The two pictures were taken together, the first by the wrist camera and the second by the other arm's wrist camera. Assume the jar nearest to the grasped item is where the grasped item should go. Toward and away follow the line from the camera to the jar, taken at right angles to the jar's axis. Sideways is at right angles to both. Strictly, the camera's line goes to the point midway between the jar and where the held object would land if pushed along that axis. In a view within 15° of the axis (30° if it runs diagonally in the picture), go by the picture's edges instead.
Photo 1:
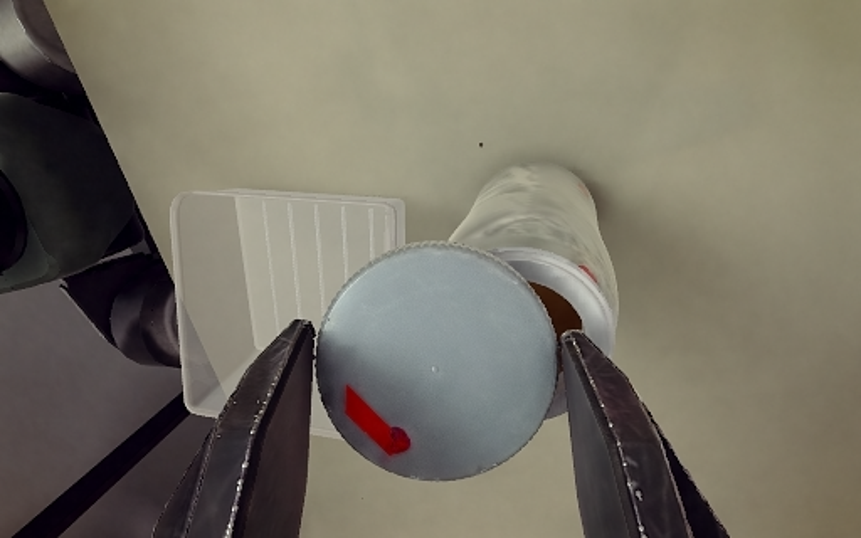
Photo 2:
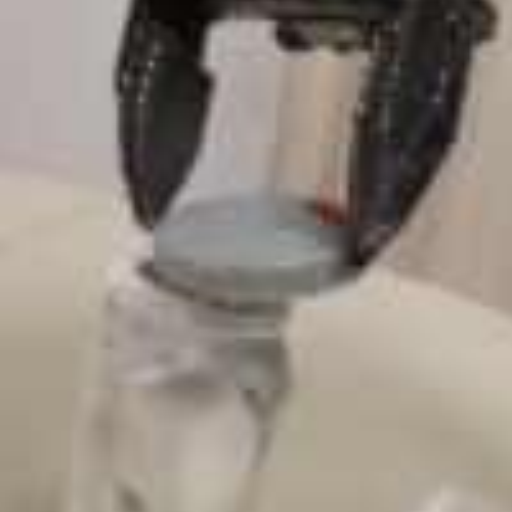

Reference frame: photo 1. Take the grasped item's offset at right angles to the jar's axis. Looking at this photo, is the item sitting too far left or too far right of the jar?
It's sitting too far left.
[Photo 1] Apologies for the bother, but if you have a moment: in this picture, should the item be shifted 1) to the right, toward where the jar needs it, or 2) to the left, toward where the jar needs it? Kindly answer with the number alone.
1
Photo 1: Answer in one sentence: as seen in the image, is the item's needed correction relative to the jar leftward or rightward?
Its needed correction is rightward.
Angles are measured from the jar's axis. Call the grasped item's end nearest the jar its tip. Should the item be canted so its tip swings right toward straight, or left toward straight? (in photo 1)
Right
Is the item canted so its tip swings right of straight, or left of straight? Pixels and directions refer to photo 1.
Left
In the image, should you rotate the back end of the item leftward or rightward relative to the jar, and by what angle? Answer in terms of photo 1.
Leftward, 6°
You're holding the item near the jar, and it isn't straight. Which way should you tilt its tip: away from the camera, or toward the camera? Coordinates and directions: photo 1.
toward
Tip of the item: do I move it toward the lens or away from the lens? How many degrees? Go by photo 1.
Toward the lens, 16°
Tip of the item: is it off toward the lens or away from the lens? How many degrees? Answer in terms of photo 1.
Away from the lens, 16°
